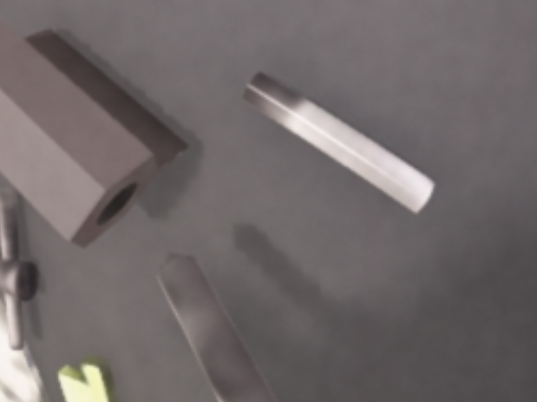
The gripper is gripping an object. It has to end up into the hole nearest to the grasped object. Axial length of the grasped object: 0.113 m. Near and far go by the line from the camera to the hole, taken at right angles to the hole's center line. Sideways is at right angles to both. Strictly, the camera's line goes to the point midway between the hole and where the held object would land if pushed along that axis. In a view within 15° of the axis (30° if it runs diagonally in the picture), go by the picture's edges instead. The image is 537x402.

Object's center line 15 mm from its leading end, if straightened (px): (229, 308)
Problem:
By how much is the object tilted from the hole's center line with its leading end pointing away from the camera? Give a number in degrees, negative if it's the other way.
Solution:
+22
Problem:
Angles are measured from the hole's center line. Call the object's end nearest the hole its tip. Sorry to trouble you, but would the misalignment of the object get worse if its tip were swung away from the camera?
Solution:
Yes
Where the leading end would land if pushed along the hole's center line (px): (113, 201)
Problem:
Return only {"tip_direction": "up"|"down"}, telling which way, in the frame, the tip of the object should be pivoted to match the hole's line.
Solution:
{"tip_direction": "down"}
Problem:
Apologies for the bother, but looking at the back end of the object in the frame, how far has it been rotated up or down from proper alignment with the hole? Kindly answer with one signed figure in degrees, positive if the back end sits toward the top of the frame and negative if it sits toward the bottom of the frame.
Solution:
-17°
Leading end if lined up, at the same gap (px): (171, 254)
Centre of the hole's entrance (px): (117, 204)
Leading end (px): (169, 253)
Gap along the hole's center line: 14.4 mm
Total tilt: 28°
